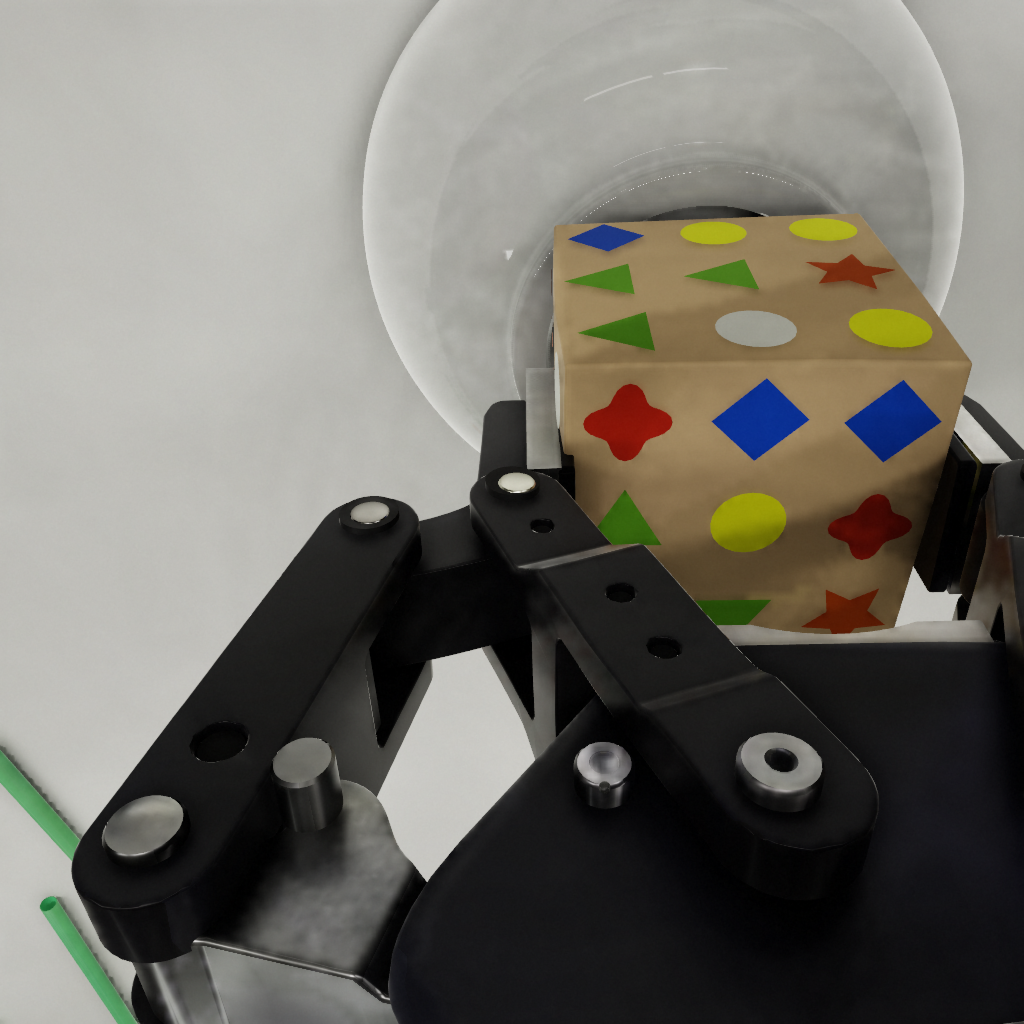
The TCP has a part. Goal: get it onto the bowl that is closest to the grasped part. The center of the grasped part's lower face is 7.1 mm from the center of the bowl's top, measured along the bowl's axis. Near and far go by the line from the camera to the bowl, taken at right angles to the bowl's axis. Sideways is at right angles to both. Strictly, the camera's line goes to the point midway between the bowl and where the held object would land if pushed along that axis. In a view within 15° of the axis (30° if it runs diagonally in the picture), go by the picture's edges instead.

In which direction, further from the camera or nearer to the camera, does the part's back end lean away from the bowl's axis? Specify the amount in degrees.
0.5 degrees nearer
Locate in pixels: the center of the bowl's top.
[694, 353]
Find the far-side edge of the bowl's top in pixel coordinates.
[740, 490]
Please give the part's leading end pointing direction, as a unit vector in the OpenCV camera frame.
[0.01, -0.60, 0.80]
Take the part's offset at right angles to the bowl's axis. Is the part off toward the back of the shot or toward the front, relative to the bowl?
Toward the front
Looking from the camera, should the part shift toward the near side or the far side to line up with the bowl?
Far side
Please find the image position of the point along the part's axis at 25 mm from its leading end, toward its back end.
[714, 419]
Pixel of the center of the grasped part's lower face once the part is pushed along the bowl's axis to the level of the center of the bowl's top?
[687, 336]
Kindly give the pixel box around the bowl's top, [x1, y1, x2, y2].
[512, 171, 881, 498]
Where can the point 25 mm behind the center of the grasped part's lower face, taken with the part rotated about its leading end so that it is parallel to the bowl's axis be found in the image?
[715, 420]
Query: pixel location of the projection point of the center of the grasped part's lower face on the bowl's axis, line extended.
[699, 370]
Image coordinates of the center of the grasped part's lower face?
[693, 353]
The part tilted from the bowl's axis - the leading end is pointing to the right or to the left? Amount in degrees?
0.5 degrees right
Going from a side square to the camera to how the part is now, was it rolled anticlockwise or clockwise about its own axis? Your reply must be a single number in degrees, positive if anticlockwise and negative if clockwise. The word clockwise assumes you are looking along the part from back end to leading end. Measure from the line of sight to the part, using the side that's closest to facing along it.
-19.5
